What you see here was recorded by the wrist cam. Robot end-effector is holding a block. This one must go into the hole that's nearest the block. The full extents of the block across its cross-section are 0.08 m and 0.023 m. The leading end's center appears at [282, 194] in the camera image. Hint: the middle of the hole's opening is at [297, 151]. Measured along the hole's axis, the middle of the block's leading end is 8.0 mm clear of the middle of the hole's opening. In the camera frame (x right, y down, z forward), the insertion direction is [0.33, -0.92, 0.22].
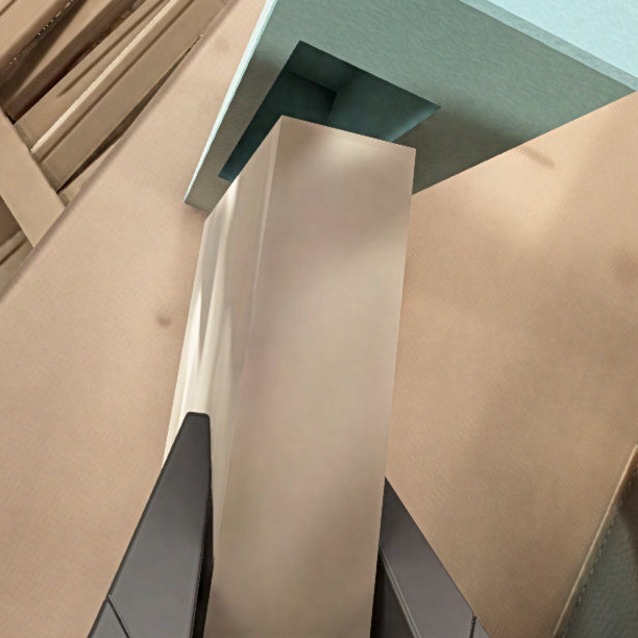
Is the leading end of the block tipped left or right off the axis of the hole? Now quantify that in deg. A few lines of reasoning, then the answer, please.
Leading end at [282, 194]
50 mm back along its center line: [248, 426]
If it were straight, that would be at [201, 415]
The difference has a component of 47.6 px right
At about 4.89 px/mm, that's 47.6 / 4.89 = 9.7 mm
Its tail end leans asin(9.7 / 50) = 11° that way, so its leading end points left
Answer: left, 11°
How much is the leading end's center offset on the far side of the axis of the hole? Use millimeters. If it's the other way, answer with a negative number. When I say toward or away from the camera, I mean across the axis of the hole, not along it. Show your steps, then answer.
Leading end at [282, 194], hole at [297, 151]
Gap along the axis ≈ 8.0 mm
Pushed straight in, it lands at [293, 163]
Its miss has a component of 11.7 px away from the camera
Scale that way ≈ 1.63 px/mm
Offset = 11.7 / 1.63 = 7.2 mm
Answer: 7.2
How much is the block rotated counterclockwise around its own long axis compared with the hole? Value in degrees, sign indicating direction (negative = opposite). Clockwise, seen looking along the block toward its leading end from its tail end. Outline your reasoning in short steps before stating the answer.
Across its leading end, its midline runs from [232, 183] to [330, 205]
Matched to the hole, that would run from [231, 184] to [330, 205]
So it's rolled about 1° clockwise
Answer: -1
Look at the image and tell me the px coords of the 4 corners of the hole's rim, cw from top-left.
[299, 39], [441, 107], [295, 209], [217, 176]
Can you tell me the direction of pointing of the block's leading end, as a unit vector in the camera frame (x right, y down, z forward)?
[0.14, -0.96, 0.22]
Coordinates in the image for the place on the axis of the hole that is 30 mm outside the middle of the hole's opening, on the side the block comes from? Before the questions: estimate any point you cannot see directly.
[249, 282]
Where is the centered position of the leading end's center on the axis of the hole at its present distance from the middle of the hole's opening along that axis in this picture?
[284, 185]
